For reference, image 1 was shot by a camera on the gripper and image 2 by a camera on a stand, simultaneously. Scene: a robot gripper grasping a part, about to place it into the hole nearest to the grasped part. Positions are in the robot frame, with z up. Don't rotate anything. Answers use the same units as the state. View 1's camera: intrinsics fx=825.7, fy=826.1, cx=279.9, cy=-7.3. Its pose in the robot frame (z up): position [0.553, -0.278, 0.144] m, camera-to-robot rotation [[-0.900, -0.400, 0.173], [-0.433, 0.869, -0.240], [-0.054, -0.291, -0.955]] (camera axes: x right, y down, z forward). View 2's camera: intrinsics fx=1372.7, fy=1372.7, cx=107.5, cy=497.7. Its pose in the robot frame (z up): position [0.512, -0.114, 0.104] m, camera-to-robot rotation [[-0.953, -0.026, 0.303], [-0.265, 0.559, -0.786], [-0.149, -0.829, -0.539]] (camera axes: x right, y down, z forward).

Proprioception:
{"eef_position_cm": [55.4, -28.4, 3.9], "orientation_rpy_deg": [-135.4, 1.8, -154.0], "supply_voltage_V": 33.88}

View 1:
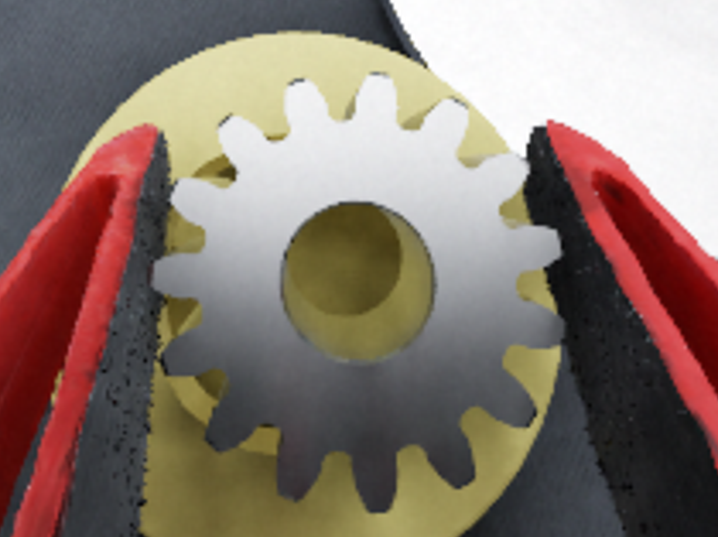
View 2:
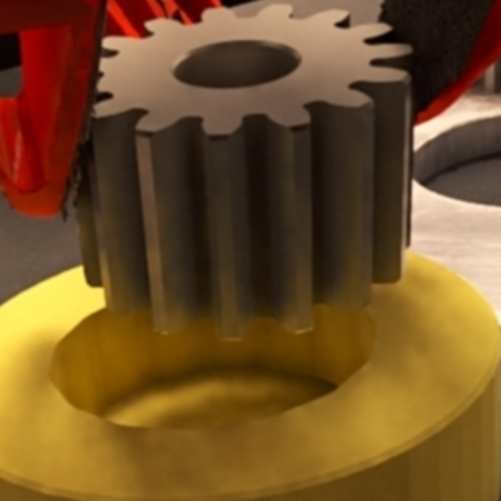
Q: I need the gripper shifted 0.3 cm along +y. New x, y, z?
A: [55.4, -28.1, 3.9]
